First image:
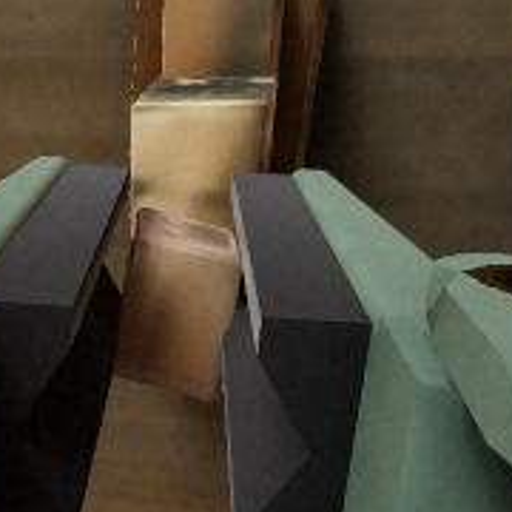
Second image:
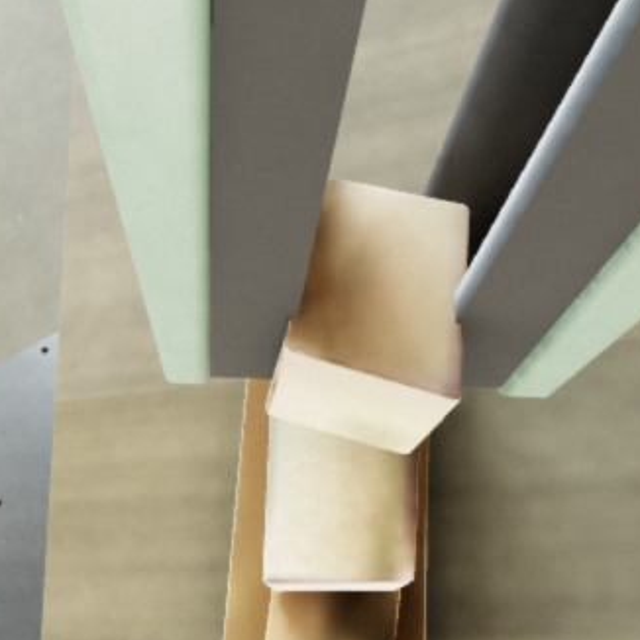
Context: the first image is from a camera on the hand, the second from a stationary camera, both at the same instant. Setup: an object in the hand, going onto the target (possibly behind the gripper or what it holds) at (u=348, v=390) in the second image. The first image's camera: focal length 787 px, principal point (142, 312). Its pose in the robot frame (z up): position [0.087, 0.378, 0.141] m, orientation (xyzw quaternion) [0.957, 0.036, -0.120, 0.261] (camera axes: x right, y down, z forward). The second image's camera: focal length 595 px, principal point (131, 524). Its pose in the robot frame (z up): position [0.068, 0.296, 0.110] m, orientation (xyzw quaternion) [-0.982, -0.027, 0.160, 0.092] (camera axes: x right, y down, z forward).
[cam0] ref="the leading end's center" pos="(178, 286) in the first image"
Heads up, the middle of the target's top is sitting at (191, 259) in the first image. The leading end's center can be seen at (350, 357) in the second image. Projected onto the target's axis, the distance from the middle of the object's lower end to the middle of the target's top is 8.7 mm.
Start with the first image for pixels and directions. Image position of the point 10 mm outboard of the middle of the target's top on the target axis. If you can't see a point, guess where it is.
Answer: (176, 291)

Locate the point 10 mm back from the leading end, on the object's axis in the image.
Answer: (176, 315)

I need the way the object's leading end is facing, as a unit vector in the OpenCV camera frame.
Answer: [0.07, -0.40, 0.92]

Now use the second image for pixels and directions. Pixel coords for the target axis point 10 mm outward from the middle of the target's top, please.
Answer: (351, 352)

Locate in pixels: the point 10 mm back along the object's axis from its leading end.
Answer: (375, 294)

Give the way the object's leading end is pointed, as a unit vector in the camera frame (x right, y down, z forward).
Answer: [0.12, 0.30, 0.95]

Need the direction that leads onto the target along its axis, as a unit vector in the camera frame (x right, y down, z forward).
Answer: [0.31, 0.19, 0.93]

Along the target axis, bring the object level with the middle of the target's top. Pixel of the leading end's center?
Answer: (347, 389)

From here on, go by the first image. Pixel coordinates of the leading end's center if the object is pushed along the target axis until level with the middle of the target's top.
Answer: (190, 259)

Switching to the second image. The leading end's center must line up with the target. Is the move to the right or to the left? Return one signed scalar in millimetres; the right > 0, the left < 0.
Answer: 0.1

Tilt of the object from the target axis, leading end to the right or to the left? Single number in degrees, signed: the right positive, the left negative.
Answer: -10

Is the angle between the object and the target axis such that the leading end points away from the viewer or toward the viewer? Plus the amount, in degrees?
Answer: toward, 8°

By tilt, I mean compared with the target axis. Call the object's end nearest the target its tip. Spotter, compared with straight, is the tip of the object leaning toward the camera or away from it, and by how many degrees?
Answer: Toward the camera, 8°
